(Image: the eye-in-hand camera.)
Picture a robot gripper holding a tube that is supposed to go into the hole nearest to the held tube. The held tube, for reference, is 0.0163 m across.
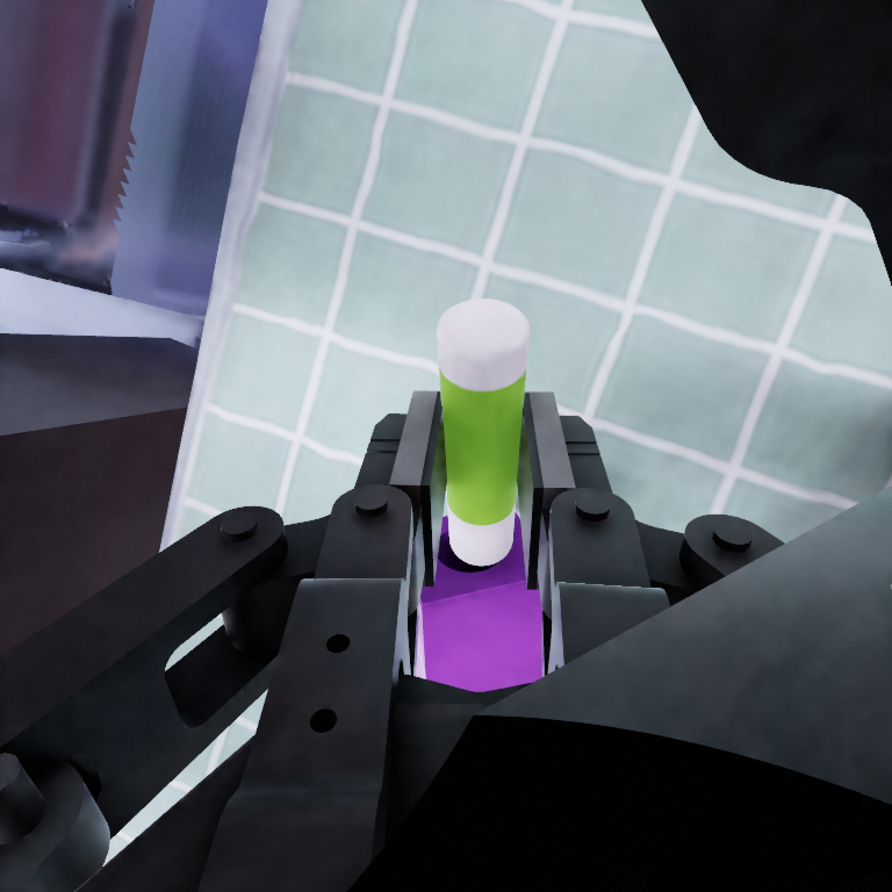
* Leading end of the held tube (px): [481, 539]
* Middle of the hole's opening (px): [469, 548]
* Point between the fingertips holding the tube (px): [481, 447]
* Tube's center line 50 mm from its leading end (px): [482, 403]
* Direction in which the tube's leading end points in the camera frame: [0.04, 0.65, 0.75]
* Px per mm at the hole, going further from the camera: 2.5
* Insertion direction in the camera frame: [0.02, 0.85, 0.53]
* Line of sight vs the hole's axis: 48.7°
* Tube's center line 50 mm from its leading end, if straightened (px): [483, 362]
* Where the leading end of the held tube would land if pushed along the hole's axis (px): [480, 549]
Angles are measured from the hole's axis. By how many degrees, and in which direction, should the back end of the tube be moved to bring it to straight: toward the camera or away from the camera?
17.1°, away from the camera
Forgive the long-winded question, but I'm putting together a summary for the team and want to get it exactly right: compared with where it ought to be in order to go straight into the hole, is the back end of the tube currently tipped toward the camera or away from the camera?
Toward
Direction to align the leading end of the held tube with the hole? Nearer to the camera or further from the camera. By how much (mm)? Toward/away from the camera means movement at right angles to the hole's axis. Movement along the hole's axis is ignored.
Further, 0.5 mm
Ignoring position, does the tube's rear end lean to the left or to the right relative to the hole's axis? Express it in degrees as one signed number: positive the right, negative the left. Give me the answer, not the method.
-0.3
